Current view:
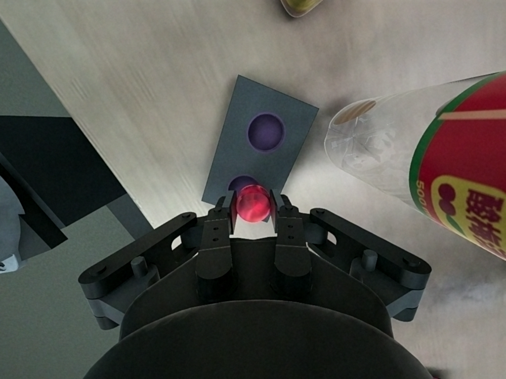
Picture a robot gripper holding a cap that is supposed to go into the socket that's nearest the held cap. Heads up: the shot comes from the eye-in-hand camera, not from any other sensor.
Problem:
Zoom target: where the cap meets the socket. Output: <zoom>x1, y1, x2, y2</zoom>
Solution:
<zoom>200, 130, 300, 230</zoom>
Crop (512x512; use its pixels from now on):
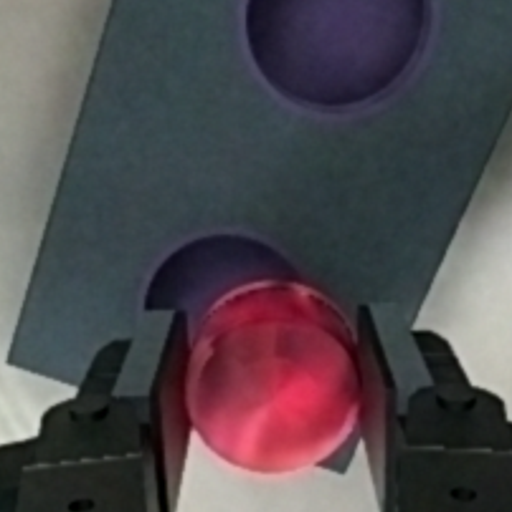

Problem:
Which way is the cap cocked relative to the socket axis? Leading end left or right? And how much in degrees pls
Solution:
0°

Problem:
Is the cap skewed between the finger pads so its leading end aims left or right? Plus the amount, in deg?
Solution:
Right, 1°

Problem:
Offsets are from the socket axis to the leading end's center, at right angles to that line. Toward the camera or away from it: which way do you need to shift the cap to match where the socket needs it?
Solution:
Toward

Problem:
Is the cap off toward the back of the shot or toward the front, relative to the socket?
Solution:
Toward the back

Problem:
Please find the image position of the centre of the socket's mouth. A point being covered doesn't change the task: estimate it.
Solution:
(226, 315)

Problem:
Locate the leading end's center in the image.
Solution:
(274, 359)

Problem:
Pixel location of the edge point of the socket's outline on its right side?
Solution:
(310, 321)

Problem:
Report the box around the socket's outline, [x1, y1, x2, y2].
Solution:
[143, 235, 308, 390]

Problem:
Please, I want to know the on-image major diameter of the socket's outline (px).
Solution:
166 px

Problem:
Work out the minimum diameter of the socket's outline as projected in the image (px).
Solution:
155 px

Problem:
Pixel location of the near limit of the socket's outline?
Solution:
(232, 234)

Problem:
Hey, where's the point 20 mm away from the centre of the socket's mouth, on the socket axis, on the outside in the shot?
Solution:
(220, 355)

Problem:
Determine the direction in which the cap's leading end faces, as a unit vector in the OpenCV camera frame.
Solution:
[0.01, -0.35, 0.94]

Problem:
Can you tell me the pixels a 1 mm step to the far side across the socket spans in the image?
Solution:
4.7

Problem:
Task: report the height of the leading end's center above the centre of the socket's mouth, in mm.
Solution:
18.1 mm

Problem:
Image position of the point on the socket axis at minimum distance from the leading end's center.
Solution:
(221, 351)

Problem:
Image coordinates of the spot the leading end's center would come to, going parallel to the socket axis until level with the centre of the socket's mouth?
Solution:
(274, 322)
